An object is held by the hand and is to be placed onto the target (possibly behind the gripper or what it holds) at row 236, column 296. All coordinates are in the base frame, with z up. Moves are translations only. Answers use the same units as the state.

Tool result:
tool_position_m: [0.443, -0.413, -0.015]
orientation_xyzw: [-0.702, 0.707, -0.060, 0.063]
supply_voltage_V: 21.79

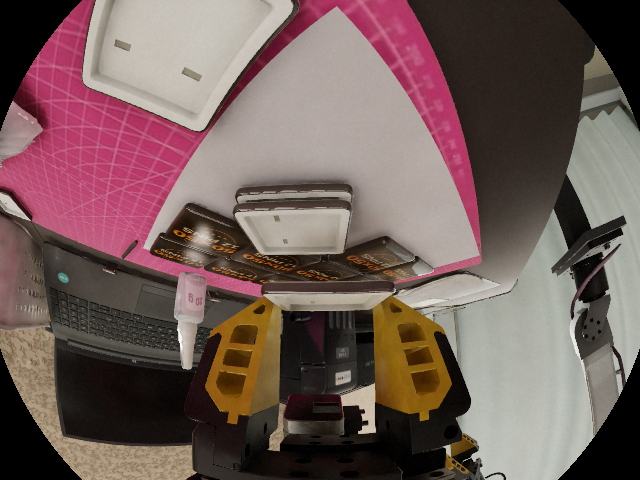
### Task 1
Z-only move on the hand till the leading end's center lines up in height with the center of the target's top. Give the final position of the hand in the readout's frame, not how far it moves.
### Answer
[0.443, -0.413, -0.041]
